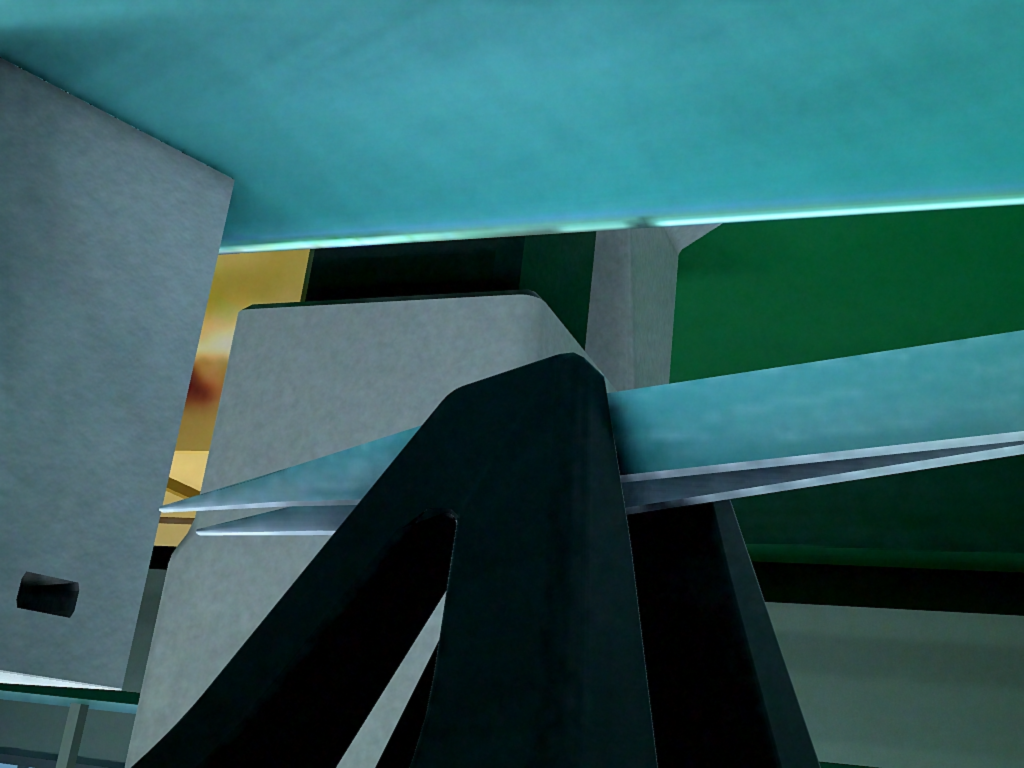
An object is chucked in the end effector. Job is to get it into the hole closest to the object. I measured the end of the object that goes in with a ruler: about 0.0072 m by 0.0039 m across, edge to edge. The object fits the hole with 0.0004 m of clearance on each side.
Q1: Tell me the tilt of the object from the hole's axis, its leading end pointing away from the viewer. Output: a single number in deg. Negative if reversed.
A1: 0.4

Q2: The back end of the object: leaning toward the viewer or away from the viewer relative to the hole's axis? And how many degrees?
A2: 0.4° toward

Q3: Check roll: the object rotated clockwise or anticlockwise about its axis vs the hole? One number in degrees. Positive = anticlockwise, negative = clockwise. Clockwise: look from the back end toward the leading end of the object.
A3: -15.6

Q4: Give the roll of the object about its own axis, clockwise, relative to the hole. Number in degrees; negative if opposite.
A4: 15.6

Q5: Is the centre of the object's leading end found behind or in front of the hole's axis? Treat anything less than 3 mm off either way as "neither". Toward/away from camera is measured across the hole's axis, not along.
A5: neither

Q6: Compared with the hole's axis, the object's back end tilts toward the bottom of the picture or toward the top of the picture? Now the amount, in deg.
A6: 0.7° up
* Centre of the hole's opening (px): (48, 594)
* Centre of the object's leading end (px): (180, 520)
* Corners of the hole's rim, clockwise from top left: (23, 570), (81, 583), (72, 618), (14, 607)
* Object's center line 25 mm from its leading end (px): (316, 499)
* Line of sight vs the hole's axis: 24.9°
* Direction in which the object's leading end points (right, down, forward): [-0.72, 0.16, 0.67]
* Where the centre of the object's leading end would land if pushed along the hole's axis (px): (43, 538)
